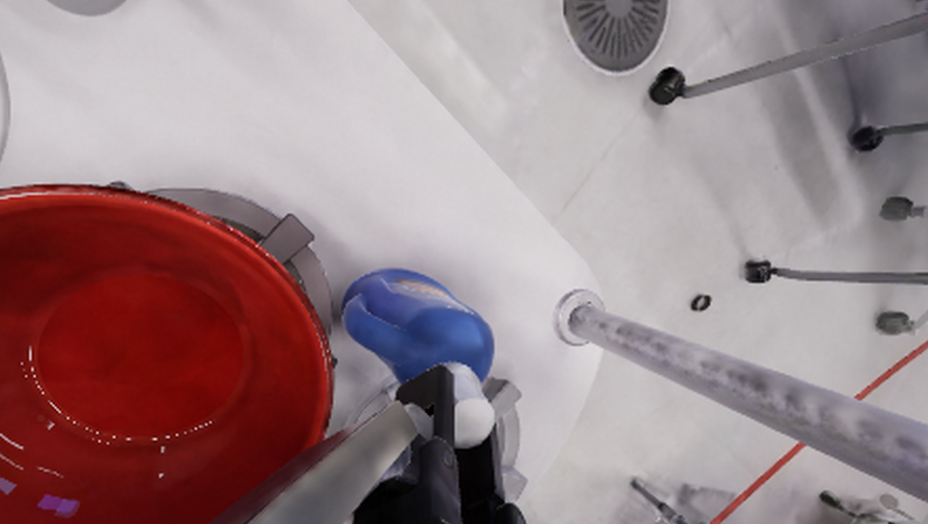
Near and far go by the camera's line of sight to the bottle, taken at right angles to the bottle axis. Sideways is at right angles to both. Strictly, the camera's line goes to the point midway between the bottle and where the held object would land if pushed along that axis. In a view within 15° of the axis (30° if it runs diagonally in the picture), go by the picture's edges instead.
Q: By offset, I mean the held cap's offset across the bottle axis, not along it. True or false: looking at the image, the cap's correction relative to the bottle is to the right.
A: True
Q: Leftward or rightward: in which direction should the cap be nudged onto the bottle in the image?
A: Rightward
